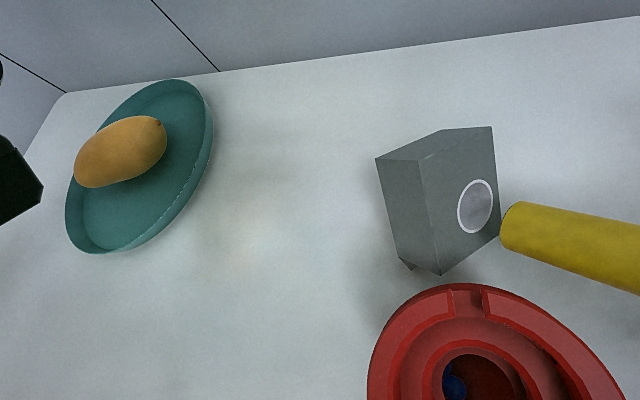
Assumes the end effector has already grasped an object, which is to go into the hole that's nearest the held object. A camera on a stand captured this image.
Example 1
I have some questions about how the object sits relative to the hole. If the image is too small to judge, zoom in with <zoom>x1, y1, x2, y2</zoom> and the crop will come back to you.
<zoom>340, 30, 640, 330</zoom>
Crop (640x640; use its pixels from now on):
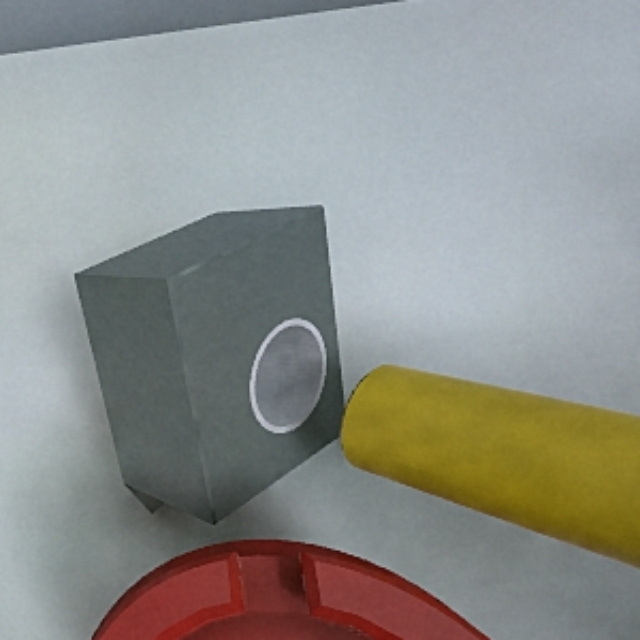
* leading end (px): [372, 415]
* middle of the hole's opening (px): [289, 376]
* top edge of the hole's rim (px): [301, 325]
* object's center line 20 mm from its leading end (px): [503, 452]
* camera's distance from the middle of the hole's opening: 14.7 cm
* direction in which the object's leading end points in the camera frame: [-0.45, -0.21, 0.87]
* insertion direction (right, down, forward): [-0.46, -0.15, 0.88]
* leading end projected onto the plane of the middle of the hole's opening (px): [287, 397]

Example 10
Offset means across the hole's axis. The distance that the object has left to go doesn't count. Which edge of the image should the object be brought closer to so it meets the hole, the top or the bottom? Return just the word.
top

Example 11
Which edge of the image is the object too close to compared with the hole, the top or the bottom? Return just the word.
bottom

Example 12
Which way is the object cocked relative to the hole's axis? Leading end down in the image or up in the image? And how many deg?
4° up
